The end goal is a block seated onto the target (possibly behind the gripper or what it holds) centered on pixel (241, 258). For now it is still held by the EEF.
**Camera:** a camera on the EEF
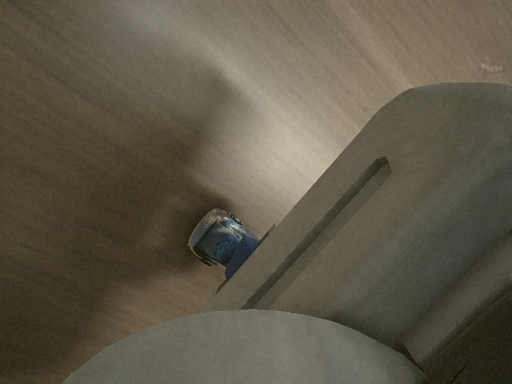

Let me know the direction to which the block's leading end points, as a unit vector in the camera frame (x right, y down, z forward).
[-0.19, -0.33, 0.92]
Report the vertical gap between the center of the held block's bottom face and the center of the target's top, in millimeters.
12
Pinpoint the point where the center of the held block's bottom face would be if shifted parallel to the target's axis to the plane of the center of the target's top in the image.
x=247, y=251
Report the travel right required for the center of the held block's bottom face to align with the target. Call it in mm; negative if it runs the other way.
-4
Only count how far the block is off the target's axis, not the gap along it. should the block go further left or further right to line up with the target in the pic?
further left
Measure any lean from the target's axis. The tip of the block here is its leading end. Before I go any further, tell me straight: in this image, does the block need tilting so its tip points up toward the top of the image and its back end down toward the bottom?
No
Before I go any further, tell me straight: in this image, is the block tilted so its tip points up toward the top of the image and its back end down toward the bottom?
Yes
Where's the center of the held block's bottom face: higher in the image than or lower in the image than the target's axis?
Higher
